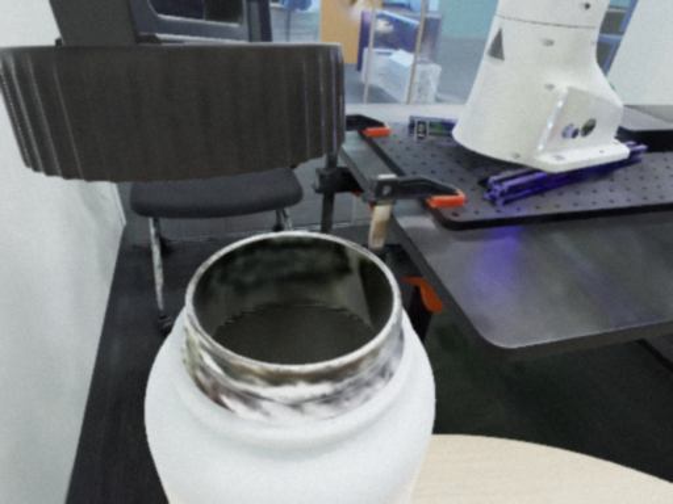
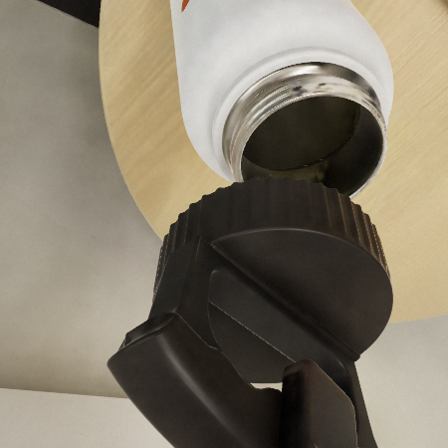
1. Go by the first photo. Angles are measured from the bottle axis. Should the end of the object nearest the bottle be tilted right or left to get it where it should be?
left
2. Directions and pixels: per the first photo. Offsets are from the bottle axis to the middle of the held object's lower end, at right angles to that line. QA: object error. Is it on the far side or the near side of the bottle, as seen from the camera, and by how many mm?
Far side, 11.9 mm
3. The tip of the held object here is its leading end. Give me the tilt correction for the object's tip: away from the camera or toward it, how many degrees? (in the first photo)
Away from the camera, 9°
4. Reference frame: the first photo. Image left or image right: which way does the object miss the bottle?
Image left
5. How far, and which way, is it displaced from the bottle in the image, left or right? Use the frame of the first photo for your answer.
21.6 mm left
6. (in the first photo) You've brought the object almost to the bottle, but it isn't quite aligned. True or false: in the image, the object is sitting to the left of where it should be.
True
